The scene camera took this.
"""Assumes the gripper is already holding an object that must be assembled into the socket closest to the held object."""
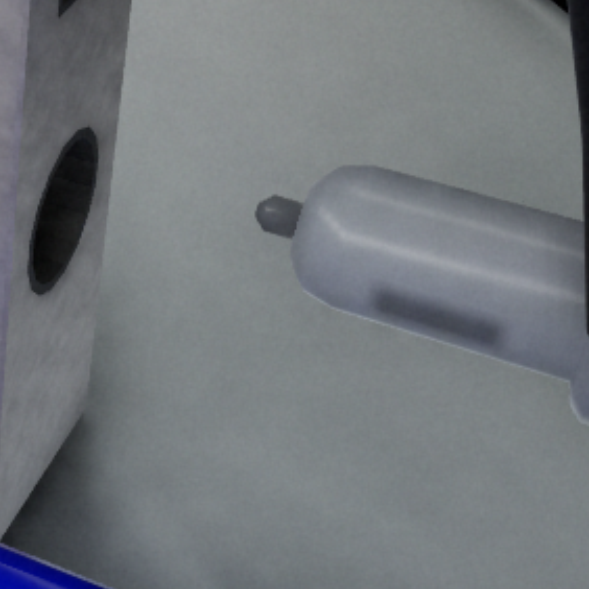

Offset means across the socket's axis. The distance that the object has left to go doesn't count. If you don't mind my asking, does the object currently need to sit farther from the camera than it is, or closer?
closer
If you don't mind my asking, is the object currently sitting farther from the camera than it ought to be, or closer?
farther
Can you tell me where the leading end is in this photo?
(257, 209)
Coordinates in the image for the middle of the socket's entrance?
(64, 211)
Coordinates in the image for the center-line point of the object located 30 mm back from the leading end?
(496, 278)
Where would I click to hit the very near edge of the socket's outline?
(41, 206)
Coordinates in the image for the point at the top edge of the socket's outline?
(86, 137)
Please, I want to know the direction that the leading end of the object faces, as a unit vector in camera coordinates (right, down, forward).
[-0.92, -0.29, 0.28]
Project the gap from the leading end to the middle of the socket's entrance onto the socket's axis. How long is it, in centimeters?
2.22 cm
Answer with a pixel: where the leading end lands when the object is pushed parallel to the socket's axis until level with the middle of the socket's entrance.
(94, 161)
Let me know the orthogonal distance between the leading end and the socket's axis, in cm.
0.99 cm
